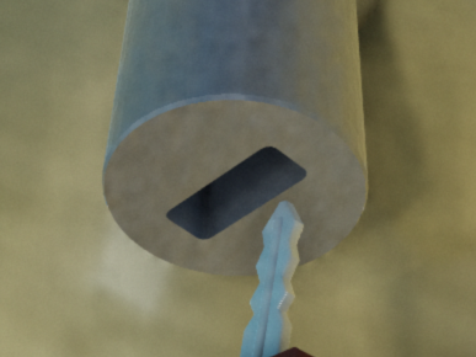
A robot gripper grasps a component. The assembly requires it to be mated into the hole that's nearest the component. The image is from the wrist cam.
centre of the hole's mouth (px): (235, 195)
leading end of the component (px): (286, 203)
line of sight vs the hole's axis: 48°
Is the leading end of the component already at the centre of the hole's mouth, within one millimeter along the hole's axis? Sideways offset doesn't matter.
no
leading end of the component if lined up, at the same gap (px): (232, 254)
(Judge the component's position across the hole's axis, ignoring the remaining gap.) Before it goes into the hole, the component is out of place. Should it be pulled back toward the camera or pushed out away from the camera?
Pushed out
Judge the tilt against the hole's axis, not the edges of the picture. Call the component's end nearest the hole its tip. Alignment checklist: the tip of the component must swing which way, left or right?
left
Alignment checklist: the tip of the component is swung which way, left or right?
right
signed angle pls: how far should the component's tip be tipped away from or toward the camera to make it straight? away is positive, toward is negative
+13°
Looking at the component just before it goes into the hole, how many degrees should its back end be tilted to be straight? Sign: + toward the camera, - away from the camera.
+13°
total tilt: 15°
